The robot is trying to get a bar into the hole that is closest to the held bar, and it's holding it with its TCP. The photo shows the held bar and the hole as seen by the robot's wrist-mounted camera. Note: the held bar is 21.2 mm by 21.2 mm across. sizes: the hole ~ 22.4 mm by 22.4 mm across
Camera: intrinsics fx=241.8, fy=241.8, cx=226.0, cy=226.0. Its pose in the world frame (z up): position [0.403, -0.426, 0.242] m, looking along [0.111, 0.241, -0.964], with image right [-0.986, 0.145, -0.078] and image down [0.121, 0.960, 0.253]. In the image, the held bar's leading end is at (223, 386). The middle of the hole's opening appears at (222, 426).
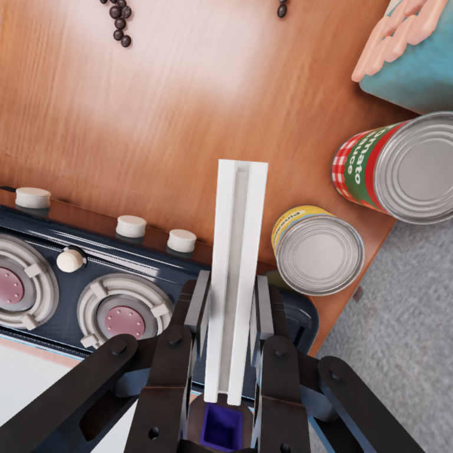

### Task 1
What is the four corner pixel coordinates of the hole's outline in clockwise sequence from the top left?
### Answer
(208, 405), (239, 414), (238, 451), (203, 441)
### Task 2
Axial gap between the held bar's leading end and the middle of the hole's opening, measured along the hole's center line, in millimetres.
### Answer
33.6 mm
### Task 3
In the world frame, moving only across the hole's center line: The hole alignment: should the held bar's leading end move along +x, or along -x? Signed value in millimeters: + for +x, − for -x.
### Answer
-7.9
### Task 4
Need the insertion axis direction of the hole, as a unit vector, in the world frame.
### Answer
[0.41, 0.91, 0.00]
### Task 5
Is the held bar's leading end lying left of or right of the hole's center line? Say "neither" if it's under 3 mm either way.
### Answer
left
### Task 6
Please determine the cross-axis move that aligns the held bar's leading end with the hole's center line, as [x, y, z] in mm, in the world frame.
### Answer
[-7.9, 3.5, -1.6]
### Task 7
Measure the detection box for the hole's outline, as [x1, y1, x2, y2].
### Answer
[203, 405, 239, 451]
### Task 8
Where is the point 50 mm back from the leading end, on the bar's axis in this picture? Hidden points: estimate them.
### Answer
(229, 316)
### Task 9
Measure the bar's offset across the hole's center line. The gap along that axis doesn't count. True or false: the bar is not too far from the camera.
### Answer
True
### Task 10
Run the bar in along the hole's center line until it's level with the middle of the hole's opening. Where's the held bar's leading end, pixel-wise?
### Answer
(209, 425)
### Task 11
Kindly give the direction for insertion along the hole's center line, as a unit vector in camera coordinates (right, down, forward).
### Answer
[-0.27, 0.93, 0.27]
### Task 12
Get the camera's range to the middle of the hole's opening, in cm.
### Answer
20.5 cm
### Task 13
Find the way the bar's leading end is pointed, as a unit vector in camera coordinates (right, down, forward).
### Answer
[-0.07, 0.96, 0.27]
